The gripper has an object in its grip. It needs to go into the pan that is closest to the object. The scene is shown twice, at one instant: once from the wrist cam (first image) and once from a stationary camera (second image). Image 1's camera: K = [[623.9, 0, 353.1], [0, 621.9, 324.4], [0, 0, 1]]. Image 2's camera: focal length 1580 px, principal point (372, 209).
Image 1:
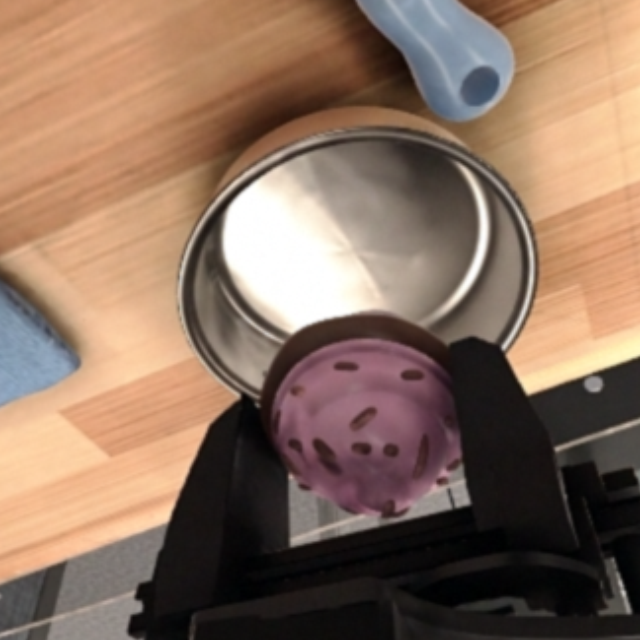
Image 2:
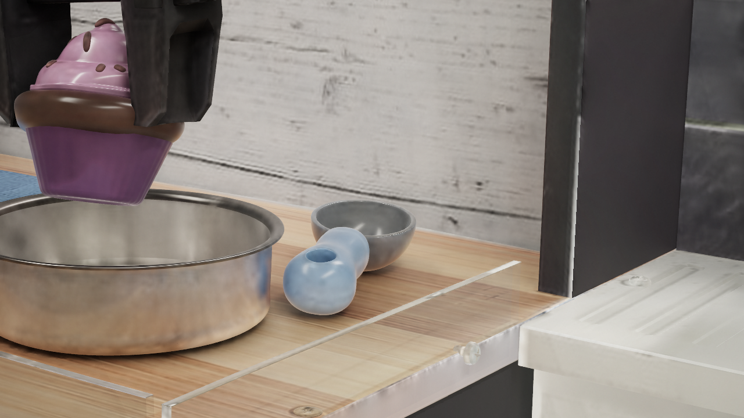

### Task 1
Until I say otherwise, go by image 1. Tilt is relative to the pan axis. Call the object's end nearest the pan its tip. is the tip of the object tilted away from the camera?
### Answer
yes
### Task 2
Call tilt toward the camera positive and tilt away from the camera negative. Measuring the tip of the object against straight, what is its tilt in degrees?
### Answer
-14.8°
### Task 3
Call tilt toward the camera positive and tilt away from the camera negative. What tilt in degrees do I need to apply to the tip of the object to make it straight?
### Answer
+14.8°
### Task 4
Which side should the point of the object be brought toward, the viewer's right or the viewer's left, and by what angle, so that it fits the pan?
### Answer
The viewer's left, 8.7°
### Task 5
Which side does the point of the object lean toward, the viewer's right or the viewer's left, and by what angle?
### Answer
The viewer's right, 8.7°
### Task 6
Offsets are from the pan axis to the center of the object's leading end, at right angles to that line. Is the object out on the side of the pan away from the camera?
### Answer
Yes
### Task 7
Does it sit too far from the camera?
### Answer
Yes.
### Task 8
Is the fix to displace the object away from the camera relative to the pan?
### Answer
No
